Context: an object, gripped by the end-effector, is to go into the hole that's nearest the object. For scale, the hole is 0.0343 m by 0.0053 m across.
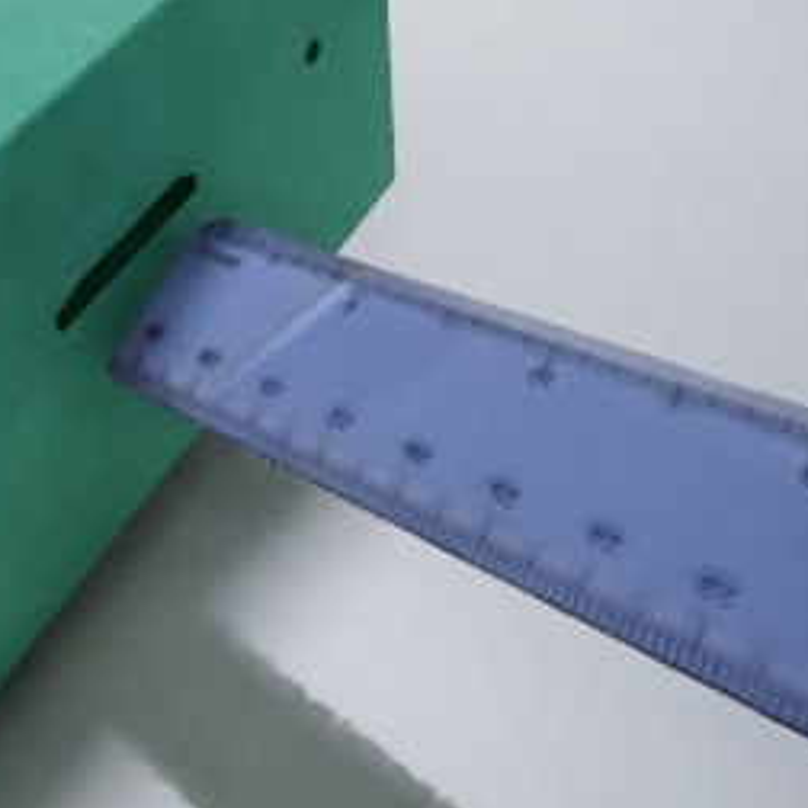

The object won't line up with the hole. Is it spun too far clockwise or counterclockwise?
It's spun 14° too far counterclockwise.
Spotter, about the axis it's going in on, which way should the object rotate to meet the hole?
Clockwise
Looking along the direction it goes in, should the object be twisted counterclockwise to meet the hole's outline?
No.
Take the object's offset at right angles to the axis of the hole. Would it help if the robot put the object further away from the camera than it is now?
No
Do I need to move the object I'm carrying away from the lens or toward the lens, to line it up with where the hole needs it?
I need to move it toward the lens.
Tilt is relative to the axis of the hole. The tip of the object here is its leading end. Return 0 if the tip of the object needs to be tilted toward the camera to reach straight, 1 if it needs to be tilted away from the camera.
0
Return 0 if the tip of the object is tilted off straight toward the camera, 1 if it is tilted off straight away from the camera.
1
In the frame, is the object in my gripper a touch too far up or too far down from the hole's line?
down
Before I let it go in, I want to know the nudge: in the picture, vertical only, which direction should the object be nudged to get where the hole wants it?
Up
